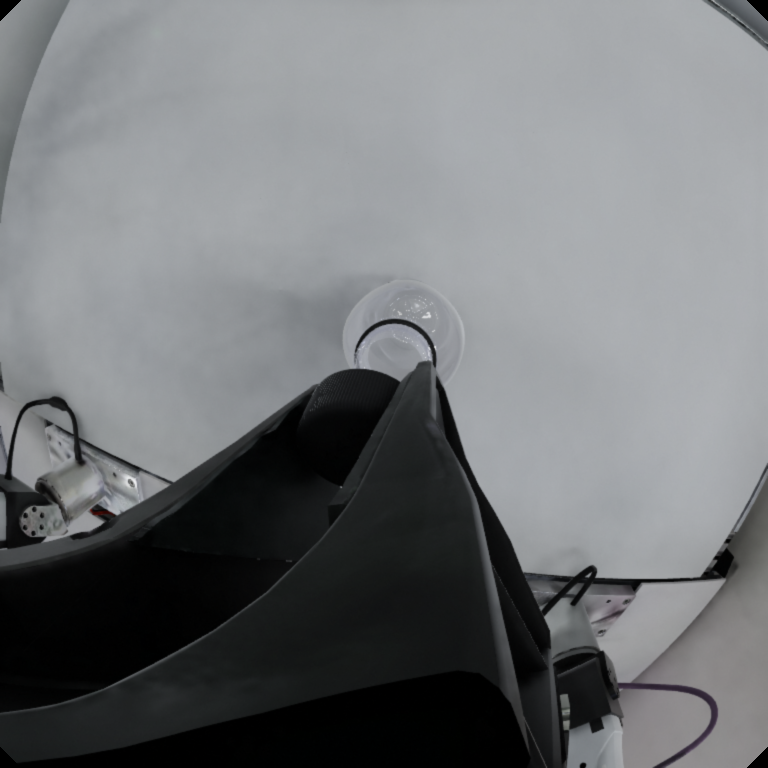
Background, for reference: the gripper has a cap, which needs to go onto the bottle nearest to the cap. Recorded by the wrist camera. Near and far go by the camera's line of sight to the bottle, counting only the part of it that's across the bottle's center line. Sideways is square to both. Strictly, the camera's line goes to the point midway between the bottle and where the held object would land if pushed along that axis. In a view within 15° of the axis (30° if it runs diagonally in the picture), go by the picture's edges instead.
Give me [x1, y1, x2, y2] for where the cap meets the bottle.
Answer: [260, 300, 470, 510]
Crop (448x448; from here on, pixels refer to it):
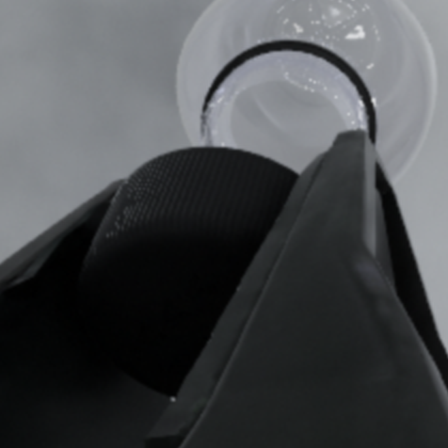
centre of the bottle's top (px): [280, 149]
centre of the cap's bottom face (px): [225, 247]
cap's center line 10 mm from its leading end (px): [209, 304]
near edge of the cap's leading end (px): [267, 156]
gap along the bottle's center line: 29.5 mm
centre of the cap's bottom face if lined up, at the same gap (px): [257, 210]
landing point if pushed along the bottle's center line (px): [256, 179]
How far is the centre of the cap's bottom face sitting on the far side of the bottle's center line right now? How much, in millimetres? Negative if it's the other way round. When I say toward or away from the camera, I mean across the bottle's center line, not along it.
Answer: 6.1
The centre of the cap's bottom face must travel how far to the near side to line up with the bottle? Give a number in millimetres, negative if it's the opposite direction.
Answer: 6.1
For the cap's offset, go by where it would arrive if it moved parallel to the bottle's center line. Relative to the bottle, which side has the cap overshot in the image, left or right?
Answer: Left
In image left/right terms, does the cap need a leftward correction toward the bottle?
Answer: No
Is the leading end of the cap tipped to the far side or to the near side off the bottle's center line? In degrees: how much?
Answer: 18.6 deg to the near side
